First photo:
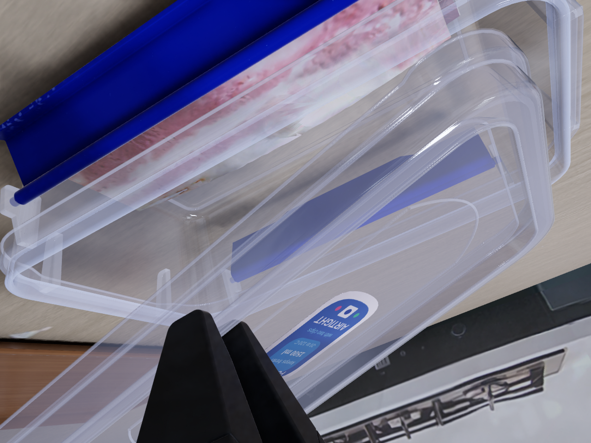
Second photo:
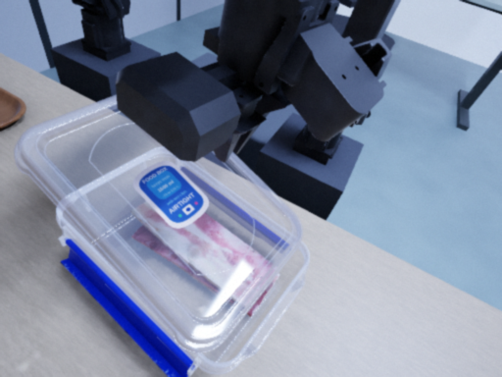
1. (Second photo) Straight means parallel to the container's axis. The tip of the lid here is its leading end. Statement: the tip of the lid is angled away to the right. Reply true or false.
false

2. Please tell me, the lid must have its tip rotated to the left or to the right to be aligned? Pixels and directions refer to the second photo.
To the right.

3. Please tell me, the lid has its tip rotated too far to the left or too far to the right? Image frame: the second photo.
Too far to the left.

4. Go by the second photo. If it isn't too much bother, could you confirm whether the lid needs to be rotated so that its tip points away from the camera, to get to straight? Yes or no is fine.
No

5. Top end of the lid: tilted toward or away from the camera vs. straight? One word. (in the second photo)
toward

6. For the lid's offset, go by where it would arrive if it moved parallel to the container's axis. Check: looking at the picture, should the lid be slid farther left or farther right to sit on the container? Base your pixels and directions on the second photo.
Farther right

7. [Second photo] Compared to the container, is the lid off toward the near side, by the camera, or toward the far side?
Toward the far side, 11.0 mm.

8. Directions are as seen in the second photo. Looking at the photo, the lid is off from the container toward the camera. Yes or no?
No

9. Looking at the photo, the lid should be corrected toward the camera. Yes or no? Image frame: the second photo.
Yes
